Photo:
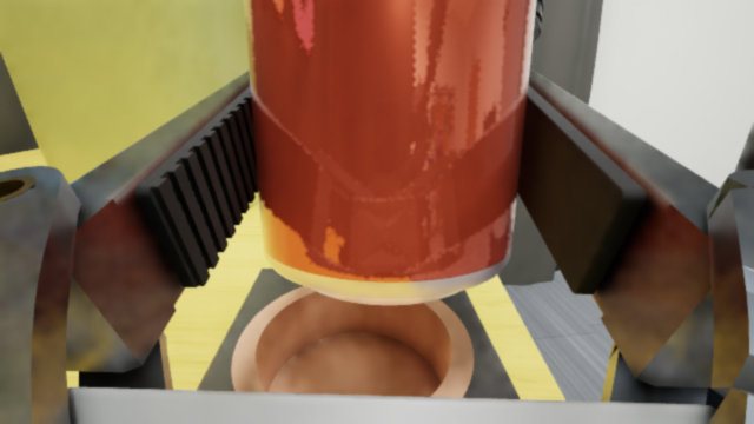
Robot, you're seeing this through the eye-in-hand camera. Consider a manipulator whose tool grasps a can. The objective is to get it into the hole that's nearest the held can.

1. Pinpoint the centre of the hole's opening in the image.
(355, 337)
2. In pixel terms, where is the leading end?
(385, 264)
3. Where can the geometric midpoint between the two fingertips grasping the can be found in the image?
(387, 98)
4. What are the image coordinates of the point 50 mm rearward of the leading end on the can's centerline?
(387, 73)
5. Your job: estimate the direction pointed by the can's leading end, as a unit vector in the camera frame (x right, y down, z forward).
[-0.01, 0.97, 0.23]
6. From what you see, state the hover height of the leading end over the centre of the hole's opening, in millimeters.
35.4 mm
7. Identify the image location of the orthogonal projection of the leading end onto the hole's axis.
(353, 245)
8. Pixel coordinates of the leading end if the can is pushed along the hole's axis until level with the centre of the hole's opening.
(383, 362)
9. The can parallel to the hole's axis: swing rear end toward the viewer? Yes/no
yes
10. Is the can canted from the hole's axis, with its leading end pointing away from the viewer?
no
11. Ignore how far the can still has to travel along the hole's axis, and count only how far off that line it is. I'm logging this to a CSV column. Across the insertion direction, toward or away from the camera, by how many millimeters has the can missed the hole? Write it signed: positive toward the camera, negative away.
11.9
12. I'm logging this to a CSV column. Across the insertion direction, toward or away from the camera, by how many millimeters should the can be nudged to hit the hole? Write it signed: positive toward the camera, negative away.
-11.9
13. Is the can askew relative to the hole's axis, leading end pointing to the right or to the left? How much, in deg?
0°
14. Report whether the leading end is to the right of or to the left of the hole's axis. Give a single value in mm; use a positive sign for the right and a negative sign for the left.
9.5
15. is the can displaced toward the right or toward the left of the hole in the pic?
toward the right
